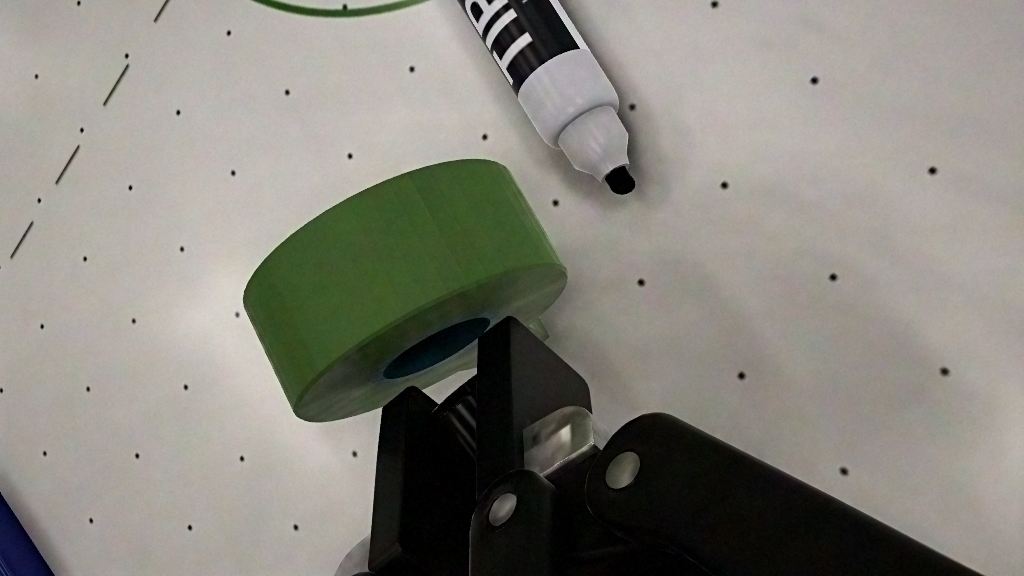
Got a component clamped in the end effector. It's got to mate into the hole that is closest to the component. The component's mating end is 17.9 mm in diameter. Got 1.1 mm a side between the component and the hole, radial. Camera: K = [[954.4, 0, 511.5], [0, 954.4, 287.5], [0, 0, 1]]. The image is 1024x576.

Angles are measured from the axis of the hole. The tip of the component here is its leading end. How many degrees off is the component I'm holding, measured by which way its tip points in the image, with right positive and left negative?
-11°
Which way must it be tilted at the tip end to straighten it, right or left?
right
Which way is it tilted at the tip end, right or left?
left
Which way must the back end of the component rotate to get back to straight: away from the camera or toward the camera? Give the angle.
Toward the camera, 18°
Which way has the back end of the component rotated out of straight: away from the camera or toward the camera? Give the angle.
Away from the camera, 18°
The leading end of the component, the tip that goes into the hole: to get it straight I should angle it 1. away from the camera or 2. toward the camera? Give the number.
1
